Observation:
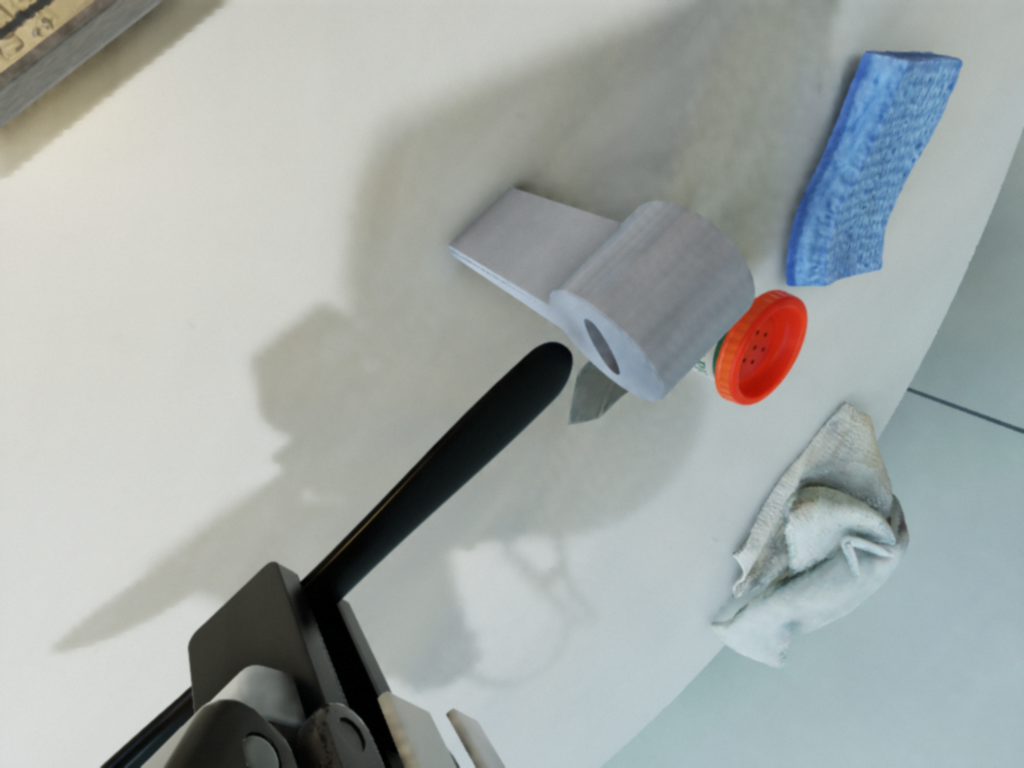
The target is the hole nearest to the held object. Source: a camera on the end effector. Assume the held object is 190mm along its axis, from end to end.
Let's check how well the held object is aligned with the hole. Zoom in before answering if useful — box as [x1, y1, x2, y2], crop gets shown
[360, 220, 690, 550]
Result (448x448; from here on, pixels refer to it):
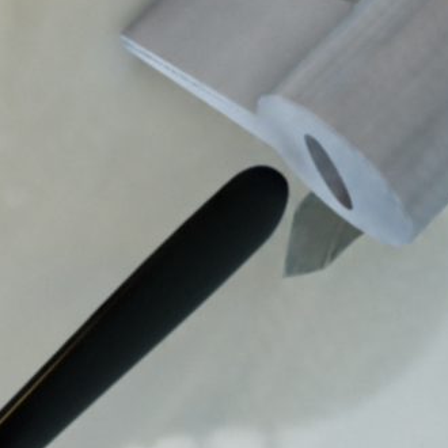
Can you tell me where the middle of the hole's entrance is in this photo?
(329, 174)
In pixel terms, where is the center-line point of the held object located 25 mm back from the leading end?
(189, 270)
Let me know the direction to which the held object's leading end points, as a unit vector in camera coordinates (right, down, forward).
[0.71, -0.67, 0.24]
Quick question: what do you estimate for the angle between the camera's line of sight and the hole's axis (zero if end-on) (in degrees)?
74°
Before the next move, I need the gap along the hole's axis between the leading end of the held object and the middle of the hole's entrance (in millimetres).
5.8 mm
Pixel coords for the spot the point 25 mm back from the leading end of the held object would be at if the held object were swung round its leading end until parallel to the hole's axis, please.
(190, 273)
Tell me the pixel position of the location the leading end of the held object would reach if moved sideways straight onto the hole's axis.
(307, 196)
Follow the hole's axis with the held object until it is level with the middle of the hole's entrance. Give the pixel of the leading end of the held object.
(305, 158)
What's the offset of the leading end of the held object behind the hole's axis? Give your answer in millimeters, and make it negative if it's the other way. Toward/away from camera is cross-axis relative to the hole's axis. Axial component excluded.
4.0
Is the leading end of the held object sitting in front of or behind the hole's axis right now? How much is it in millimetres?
behind, 4.0 mm
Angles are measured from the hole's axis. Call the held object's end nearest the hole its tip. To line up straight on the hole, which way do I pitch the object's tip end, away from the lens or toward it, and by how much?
Toward the lens, 9°
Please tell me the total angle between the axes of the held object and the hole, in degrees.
9°
